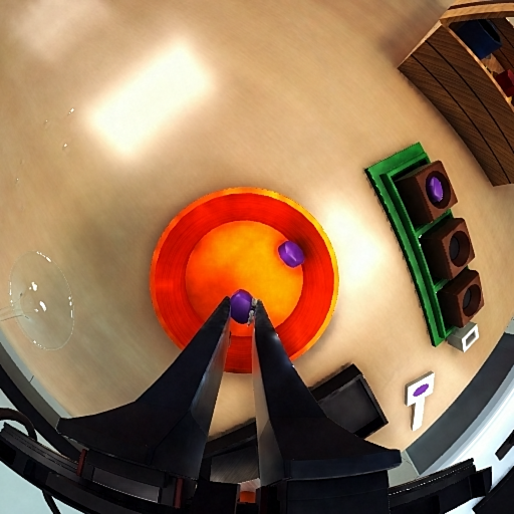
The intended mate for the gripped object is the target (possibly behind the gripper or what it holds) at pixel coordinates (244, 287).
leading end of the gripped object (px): (242,303)
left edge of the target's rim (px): (155,286)
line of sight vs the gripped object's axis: 18°
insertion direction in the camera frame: [-0.07, -0.08, 0.99]
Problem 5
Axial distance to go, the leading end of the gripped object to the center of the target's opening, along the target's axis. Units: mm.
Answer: Can't tell exactly from nearly end-on: roughly 0 to 11 mm. A side view would settle it.
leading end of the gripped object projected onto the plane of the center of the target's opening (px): (242,300)
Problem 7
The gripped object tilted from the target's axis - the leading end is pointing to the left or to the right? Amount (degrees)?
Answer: 4° right
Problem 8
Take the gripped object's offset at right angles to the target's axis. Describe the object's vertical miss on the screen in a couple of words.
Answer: Too far down
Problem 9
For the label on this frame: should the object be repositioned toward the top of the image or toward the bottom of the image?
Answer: Top
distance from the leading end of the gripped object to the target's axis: 7 mm
